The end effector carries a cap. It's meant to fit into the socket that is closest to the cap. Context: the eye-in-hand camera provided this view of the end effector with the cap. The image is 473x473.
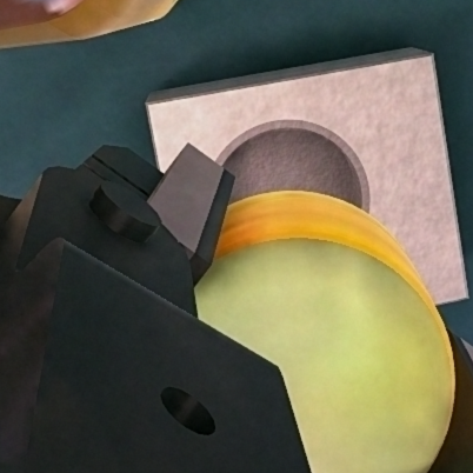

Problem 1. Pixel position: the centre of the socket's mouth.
(287, 202)
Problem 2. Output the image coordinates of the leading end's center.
(289, 323)
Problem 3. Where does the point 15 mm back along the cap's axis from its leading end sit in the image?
(293, 374)
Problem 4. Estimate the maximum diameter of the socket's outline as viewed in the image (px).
152
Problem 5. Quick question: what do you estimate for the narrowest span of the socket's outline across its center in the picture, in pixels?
146
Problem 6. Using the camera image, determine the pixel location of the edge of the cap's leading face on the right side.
(424, 319)
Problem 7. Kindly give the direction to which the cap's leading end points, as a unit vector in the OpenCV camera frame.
[-0.09, -0.08, 0.99]
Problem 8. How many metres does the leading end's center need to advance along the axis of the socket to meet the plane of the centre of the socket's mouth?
Unclear from nearly end-on: probably 0.0960 to 0.1180 m. A look from the side would help.
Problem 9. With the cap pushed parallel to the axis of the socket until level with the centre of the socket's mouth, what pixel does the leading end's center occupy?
(245, 163)
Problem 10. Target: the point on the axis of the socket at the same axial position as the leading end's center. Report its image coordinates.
(370, 396)
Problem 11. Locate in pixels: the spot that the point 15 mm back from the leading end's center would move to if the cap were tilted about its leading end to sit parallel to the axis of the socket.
(304, 376)
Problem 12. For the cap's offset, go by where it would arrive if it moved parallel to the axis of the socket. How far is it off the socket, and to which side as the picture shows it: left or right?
9.7 mm to the left
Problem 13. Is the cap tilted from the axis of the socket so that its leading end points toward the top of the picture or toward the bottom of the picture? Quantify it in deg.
1.1° down
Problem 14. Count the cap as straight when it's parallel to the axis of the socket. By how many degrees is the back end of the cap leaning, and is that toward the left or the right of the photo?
4.1°, toward the left.
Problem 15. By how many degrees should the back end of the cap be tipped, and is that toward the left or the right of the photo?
4.1°, toward the right.
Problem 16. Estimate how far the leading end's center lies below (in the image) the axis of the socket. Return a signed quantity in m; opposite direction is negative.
-0.0096
